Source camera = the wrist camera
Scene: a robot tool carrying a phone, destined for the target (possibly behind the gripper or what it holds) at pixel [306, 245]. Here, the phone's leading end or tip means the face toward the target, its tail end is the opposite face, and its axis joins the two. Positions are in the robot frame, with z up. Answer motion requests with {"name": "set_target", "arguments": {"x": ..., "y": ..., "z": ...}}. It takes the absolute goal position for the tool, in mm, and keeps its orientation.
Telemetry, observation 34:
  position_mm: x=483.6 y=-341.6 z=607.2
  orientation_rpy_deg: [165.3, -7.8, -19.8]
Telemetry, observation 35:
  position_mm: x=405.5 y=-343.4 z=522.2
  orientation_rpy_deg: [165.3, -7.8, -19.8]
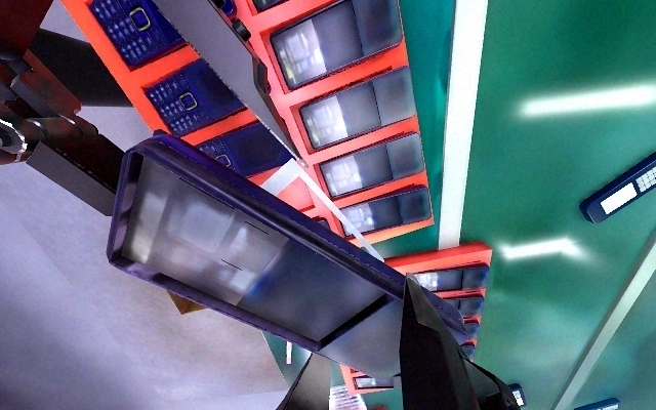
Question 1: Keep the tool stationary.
{"name": "set_target", "arguments": {"x": 405.5, "y": -343.4, "z": 522.2}}
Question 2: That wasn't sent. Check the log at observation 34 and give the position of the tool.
x=483.6 y=-341.6 z=607.2
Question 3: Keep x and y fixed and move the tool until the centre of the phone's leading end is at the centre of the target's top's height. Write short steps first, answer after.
Now at x=405.5 y=-343.4 z=522.2
Move by x=0.0 y=0.0 z=-21.1
x: 405.5 + 0.0 = 405.5
y: -343.4 + 0.0 = -343.4
z: 522.2 - 21.1 = 501.1
So: {"name": "set_target", "arguments": {"x": 405.5, "y": -343.4, "z": 501.1}}
